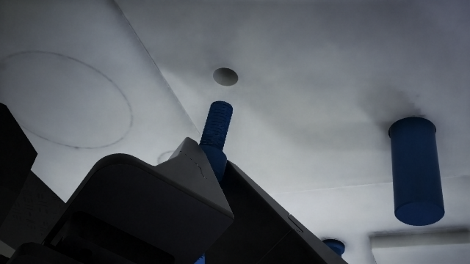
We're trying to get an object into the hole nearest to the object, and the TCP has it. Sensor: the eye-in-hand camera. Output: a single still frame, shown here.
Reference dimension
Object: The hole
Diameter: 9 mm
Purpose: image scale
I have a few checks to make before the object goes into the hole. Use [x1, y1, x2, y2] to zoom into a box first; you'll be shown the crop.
[150, 50, 300, 200]
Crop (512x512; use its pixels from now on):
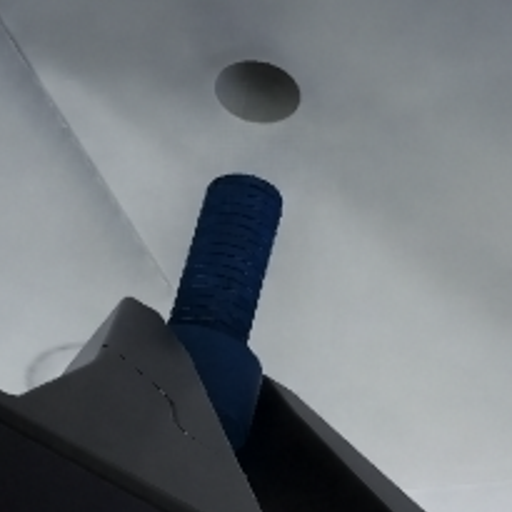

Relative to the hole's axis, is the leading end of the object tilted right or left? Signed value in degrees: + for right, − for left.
+3

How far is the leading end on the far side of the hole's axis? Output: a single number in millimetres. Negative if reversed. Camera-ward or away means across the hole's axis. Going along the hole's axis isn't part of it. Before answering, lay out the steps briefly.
Leading end at (245, 197), hole at (256, 93)
Gap along the axis ≈ 10.4 mm
Pushed straight in, it lands at (259, 125)
Its miss has a component of 30.5 px to the far side
Scale that way ≈ 6.54 px/mm
Offset = 30.5 / 6.54 = 4.7 mm
Answer: +4.7

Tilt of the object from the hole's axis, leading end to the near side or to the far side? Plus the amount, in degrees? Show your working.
Leading end at (245, 197)
20 mm back along its center line: (200, 357)
If it were straight, that would be at (214, 349)
The difference has a component of 11.9 px to the far side
At about 6.08 px/mm, that's 11.9 / 6.08 = 2.0 mm
Its tail end leans asin(2.0 / 20) = 6° that way, so its leading end points to the near side
Answer: near side, 6°

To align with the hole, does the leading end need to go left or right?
left

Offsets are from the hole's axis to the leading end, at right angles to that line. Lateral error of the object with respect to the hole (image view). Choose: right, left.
Right
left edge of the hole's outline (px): (214, 84)
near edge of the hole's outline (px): (263, 63)
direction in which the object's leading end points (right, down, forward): [0.20, -0.81, 0.55]
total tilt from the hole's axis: 6°
